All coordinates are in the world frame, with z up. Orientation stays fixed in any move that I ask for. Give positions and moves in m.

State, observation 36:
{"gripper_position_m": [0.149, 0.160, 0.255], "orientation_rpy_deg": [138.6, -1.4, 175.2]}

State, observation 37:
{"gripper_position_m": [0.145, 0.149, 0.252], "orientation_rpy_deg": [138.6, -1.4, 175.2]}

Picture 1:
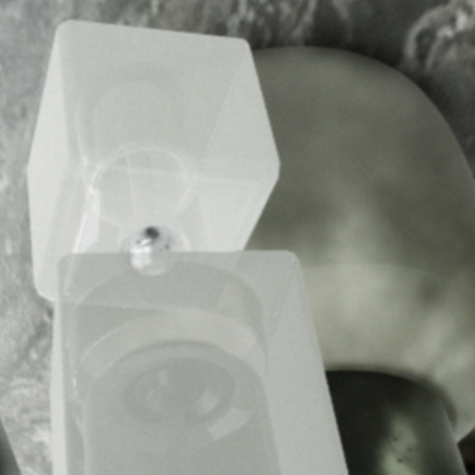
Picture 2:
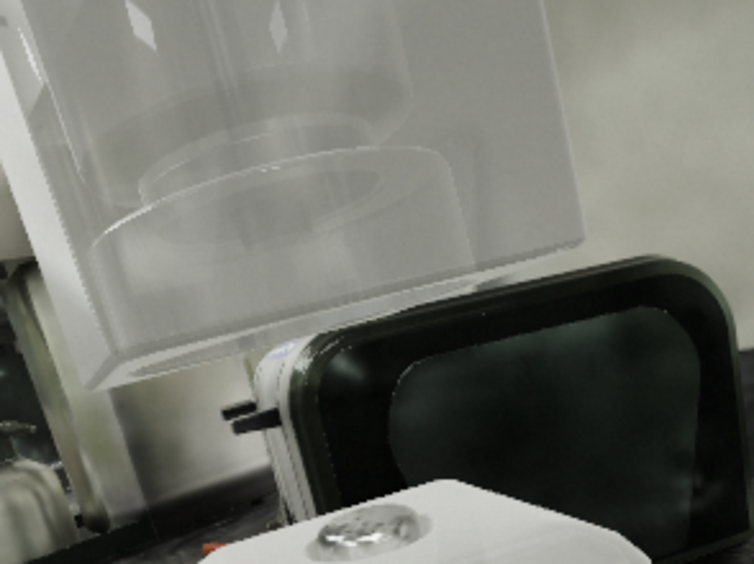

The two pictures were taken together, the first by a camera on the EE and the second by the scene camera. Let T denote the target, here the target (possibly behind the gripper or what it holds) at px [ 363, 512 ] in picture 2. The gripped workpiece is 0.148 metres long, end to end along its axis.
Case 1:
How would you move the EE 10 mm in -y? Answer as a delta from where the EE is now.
[0.000, -0.010, 0.000]

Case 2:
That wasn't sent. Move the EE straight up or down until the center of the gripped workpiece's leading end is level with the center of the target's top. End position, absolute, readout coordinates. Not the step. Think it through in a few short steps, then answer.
Now at [0.145, 0.149, 0.252]
Move by [0.000, 0.000, -0.022]
x: 0.145 + 0.000 = 0.145
y: 0.149 + 0.000 = 0.149
z: 0.252 - 0.022 = 0.230
Final answer: [0.145, 0.149, 0.230]

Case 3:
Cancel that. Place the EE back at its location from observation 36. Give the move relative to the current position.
[0.004, 0.011, 0.003]
